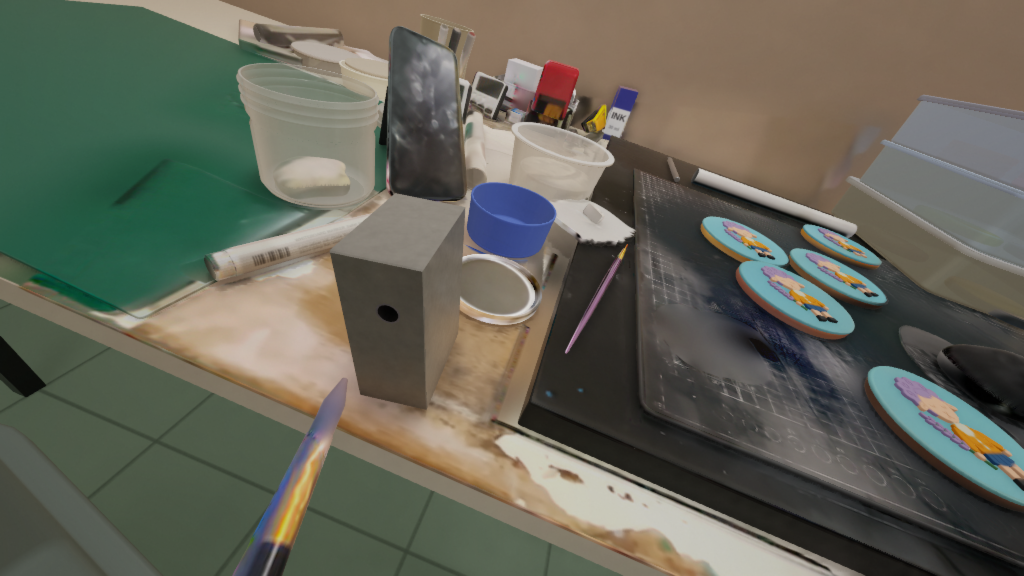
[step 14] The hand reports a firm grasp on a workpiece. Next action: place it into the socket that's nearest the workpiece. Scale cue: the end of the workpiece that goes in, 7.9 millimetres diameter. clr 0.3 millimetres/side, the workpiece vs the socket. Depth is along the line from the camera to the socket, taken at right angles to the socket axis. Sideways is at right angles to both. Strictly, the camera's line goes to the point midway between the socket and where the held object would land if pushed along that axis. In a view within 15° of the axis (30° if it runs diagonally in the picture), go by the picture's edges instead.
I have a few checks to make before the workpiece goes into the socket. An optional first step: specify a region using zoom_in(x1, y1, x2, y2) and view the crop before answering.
zoom_in(230, 250, 440, 460)
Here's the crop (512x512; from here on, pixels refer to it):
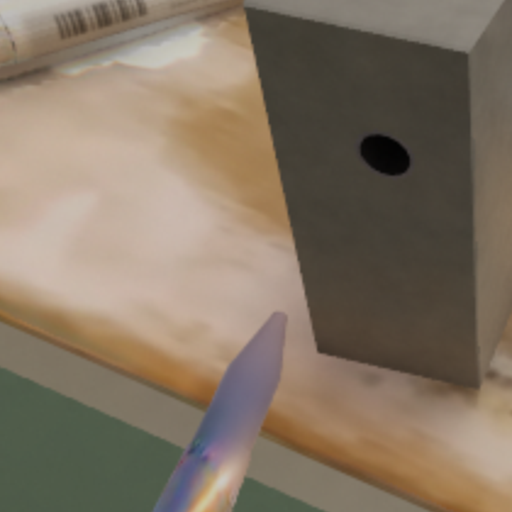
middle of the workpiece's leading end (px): (279, 316)
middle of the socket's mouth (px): (385, 155)
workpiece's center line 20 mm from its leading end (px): (224, 442)
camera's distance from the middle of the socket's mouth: 14.7 cm
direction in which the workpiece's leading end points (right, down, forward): [-0.06, -0.55, 0.83]
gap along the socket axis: 28.0 mm
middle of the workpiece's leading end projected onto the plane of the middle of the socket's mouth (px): (370, 182)
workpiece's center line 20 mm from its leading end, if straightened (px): (191, 445)
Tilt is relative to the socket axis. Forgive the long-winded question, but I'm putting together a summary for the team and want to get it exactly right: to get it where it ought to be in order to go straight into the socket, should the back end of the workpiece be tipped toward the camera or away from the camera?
Away
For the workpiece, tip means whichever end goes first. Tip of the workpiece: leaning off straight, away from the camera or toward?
Away
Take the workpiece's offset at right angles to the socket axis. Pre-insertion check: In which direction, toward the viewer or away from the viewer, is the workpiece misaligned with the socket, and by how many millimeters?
Away from the viewer, 7.7 mm
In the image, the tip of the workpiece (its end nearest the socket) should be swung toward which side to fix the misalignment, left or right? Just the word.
right
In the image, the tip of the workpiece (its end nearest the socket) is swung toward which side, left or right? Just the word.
left
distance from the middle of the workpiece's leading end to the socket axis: 7.7 mm
